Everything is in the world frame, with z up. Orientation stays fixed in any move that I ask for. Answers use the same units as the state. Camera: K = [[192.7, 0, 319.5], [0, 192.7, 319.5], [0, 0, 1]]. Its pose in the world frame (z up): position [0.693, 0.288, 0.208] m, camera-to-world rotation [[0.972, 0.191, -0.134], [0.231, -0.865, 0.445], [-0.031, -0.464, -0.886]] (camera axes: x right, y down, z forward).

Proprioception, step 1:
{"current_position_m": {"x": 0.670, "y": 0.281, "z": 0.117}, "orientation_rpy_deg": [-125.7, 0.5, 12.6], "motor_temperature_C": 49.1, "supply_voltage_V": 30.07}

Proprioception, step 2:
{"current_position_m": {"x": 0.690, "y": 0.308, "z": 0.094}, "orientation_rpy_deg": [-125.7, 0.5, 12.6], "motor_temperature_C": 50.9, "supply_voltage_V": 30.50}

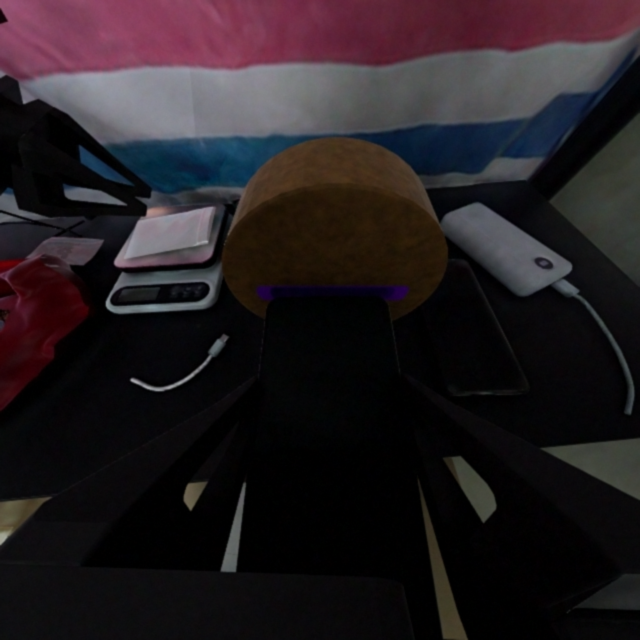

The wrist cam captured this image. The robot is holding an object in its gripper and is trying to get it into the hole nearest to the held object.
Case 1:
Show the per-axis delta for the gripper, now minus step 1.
{"x": 0.020, "y": 0.027, "z": -0.023}
